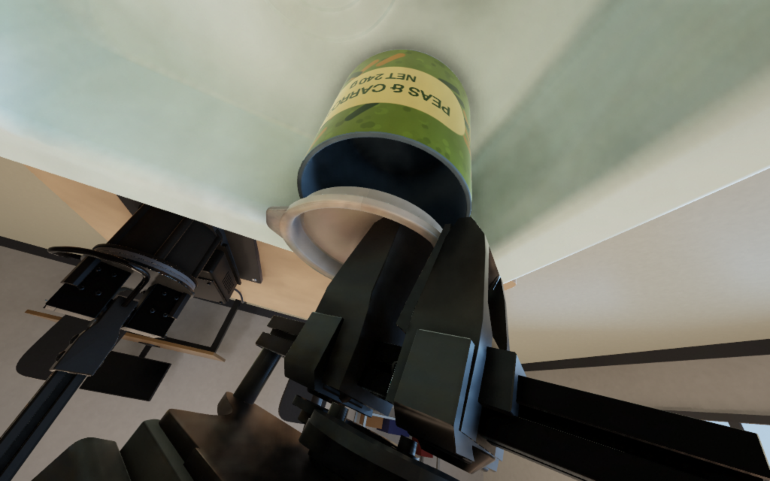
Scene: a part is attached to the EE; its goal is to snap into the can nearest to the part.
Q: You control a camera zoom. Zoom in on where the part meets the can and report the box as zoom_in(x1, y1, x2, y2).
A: zoom_in(220, 30, 570, 380)
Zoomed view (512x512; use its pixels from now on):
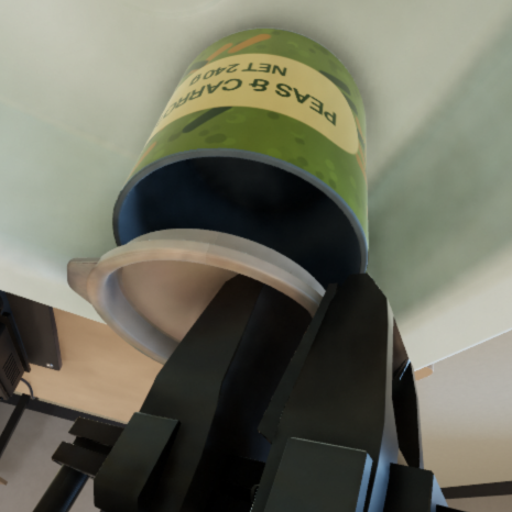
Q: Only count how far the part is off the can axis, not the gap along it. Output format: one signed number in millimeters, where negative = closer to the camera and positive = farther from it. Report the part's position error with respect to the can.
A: 10.4
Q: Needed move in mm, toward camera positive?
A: 10.4 mm
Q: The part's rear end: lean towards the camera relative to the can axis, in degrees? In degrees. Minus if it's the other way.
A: -2
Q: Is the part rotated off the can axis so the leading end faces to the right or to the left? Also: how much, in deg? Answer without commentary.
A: 3 degrees right
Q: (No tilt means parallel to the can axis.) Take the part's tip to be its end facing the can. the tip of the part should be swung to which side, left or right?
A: left
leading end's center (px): (223, 307)
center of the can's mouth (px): (236, 263)
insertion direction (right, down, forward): [0.17, -0.82, 0.55]
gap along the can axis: 7.0 mm
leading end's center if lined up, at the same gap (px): (231, 285)
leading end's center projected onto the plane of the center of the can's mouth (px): (228, 286)
